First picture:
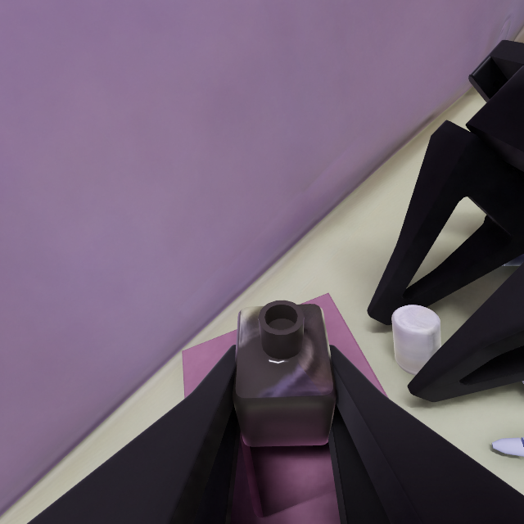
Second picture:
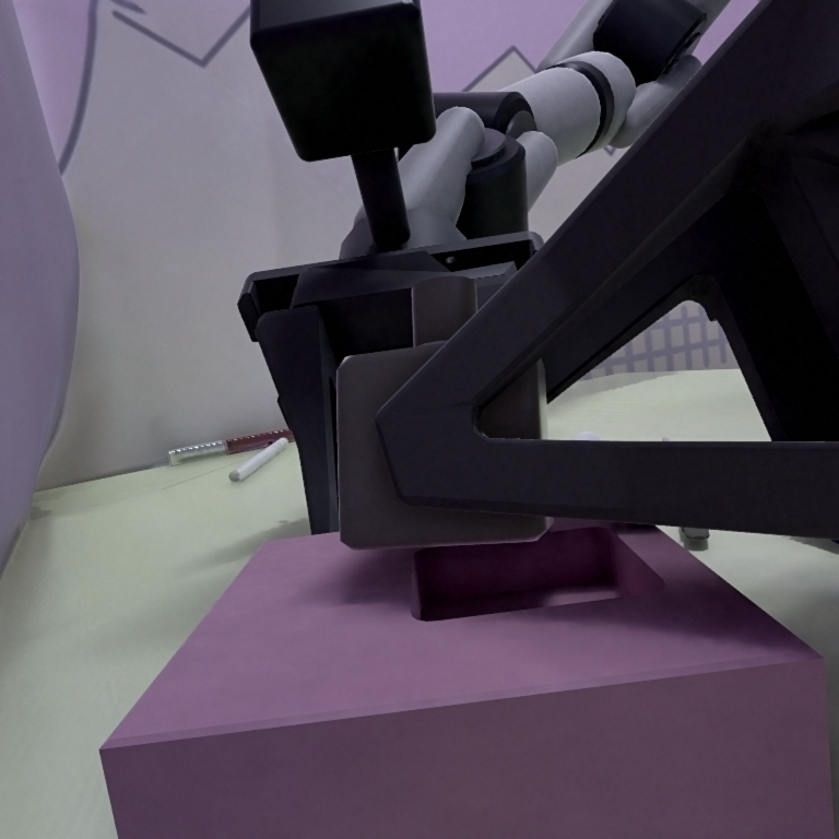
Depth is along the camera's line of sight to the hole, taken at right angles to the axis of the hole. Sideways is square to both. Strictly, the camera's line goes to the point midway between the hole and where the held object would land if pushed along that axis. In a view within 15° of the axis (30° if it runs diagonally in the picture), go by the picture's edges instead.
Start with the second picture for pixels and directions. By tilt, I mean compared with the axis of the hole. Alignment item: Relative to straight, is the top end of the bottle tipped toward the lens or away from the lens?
The top end is tipped 15.3° away from the lens.
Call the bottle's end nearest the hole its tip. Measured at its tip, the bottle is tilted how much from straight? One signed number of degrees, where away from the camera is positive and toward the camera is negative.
-15.3°
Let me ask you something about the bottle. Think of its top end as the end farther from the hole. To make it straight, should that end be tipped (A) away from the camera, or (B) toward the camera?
B
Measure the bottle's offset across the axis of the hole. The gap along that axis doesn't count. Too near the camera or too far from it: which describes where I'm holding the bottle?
Too far from it.
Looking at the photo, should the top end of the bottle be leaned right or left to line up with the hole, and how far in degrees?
Left, 2.7°
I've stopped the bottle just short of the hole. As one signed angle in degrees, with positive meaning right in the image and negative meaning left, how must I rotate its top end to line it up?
-2.7°
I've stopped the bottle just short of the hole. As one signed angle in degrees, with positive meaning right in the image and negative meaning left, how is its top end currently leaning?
2.7°
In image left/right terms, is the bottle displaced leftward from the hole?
Yes
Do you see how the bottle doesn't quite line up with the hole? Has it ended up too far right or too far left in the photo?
It's ended up too far left.
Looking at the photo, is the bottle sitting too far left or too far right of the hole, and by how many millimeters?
Too far left, 10.5 mm
